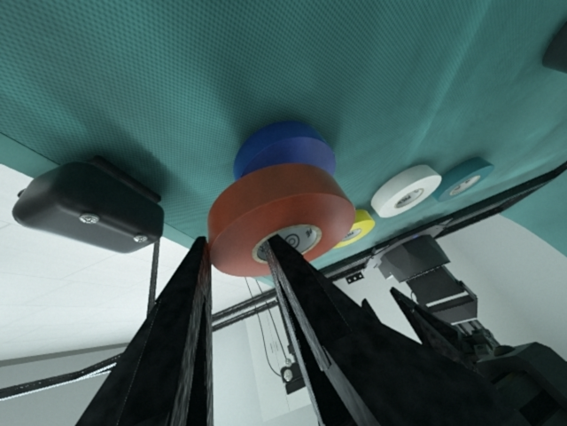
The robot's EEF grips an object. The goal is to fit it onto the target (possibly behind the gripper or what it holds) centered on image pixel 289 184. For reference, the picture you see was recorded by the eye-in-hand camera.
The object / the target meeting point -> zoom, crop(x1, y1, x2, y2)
crop(60, 60, 400, 400)
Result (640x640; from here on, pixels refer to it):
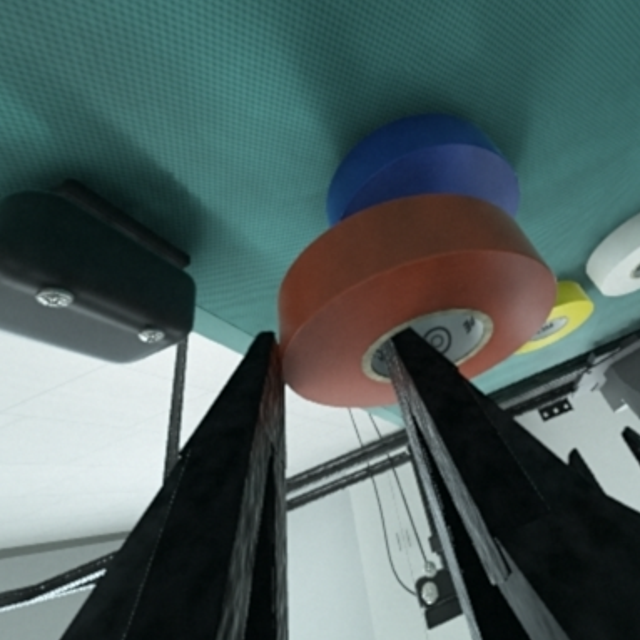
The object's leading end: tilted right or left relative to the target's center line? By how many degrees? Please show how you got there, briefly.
Leading end at [410, 296]
10 mm back along its center line: [420, 323]
If it were straight, that would be at [420, 323]
The difference has a component of 0.4 px left
At about 3.44 px/mm, that's 0.4 / 3.44 = 0.1 mm
Its back end leans asin(0.1 / 10) = 1° that way, so its leading end points right
=> 1° right
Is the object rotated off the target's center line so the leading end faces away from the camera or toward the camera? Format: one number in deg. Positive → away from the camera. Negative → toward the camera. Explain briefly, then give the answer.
If it were straight, the object would be seen about 58° from end-on
It's seen about 55° from end-on
Its back end leans 58 - 55 = 3° toward the camera, so its leading end points away from the camera
=> 3
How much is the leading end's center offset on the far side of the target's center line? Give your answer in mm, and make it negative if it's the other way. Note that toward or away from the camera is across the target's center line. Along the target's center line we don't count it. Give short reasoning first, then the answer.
Leading end at [410, 296], target at [432, 234]
Gap along the axis ≈ 28.7 mm
Pushed straight on, it lands at [386, 232]
Its miss has a component of 20.0 px toward the camera
Scale that way ≈ 1.85 px/mm
Offset = 20.0 / 1.85 = 10.8 mm
=> -10.8
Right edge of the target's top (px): [521, 195]
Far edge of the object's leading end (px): [437, 343]
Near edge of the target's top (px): [404, 154]
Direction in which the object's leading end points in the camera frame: [-0.29, -0.76, 0.58]
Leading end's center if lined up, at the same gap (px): [460, 293]
